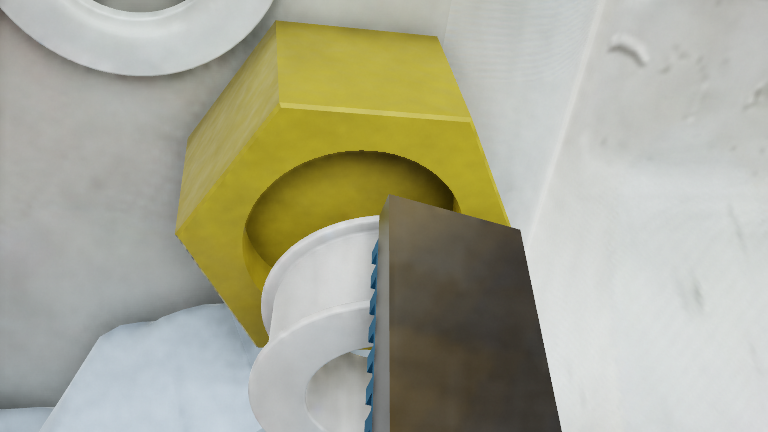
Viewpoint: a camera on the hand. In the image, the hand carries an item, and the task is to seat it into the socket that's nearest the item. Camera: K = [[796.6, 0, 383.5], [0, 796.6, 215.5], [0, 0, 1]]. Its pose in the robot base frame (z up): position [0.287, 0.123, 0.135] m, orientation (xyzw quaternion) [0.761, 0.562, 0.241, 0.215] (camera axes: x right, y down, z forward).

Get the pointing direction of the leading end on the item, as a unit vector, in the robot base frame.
[-0.04, 0.14, -0.99]
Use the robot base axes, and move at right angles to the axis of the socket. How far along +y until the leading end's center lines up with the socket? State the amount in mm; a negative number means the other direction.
-5
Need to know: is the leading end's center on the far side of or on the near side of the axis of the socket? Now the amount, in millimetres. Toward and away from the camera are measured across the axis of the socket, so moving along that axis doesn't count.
6 mm to the near side
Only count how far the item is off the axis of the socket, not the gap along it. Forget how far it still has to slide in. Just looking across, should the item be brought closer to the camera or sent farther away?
farther away
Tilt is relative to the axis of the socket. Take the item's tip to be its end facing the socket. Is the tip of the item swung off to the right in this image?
Yes.
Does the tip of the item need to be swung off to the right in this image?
No.
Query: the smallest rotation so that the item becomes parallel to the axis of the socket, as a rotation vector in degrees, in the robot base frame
[-8, -3, 0]
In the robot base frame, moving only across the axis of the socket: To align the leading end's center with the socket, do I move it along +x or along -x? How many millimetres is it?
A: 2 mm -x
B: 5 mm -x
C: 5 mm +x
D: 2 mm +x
C
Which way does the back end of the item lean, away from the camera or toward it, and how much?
Away from the camera, 4 degrees.
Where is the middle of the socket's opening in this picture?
(354, 244)
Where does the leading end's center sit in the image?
(391, 310)
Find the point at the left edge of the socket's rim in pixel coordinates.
(244, 263)
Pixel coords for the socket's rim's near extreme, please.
(338, 152)
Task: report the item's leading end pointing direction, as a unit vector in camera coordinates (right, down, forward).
[0.00, -0.66, 0.75]
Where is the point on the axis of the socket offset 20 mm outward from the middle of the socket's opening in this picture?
(367, 328)
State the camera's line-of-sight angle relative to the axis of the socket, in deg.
39
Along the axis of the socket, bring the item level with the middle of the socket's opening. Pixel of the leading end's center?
(372, 214)
